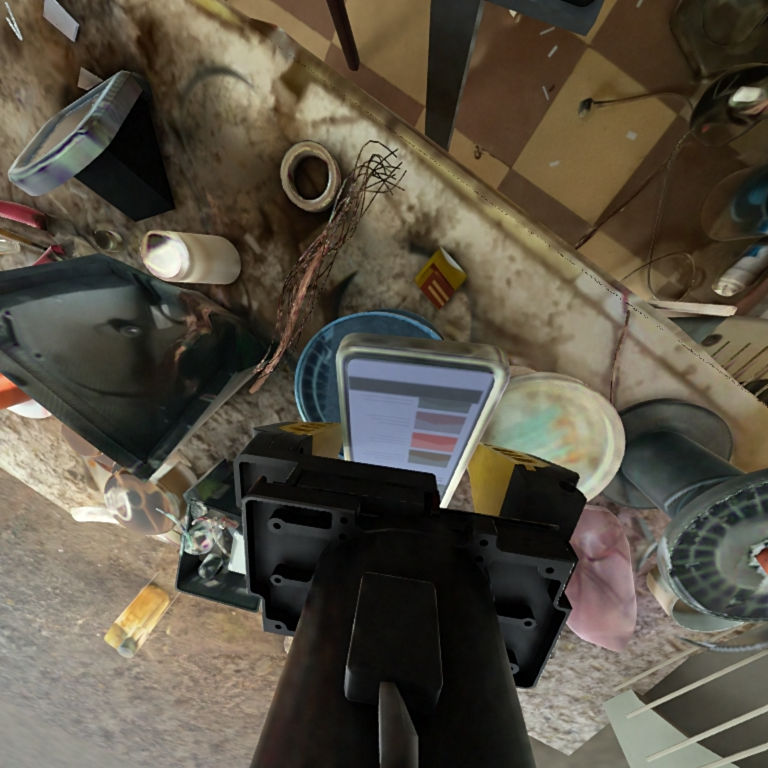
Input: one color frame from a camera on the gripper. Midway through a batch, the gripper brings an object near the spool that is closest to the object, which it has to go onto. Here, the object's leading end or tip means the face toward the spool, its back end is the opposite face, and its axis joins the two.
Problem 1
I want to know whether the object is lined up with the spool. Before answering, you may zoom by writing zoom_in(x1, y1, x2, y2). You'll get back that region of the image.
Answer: zoom_in(130, 230, 600, 700)
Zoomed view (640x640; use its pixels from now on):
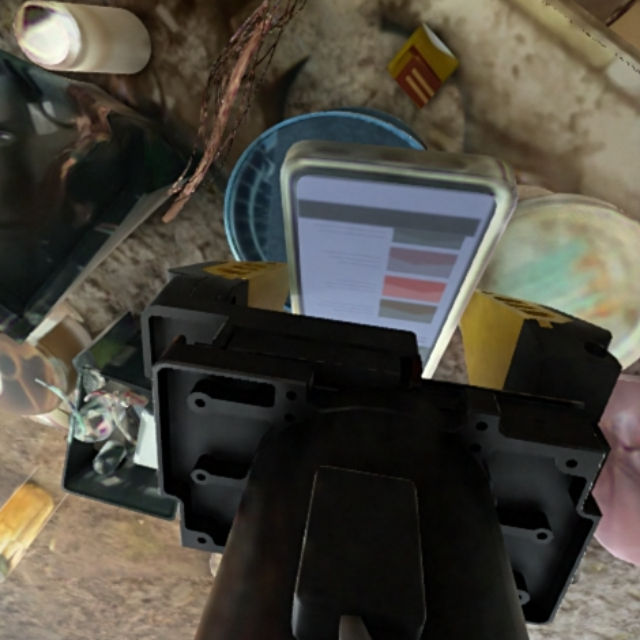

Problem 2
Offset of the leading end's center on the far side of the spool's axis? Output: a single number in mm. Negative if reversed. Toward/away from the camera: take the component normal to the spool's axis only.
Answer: 8.7

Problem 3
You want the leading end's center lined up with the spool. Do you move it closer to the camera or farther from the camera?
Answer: Closer

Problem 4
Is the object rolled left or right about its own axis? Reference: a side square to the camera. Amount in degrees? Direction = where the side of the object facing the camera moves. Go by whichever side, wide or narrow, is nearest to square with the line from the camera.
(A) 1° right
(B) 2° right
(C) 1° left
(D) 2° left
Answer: B

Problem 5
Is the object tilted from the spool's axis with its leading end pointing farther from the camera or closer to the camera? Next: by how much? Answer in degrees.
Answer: Closer, 26°

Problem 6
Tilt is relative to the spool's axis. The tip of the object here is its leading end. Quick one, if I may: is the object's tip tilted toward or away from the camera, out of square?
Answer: Toward

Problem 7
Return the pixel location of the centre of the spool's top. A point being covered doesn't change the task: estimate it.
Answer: (335,226)

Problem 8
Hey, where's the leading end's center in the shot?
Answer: (374,285)

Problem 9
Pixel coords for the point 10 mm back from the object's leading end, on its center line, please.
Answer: (372,303)

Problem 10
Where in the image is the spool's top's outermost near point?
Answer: (355,116)

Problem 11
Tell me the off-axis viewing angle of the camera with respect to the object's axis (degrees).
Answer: 58°

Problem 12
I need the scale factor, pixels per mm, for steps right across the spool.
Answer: 1.7

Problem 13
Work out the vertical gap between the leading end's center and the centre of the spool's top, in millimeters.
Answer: 40.4 mm
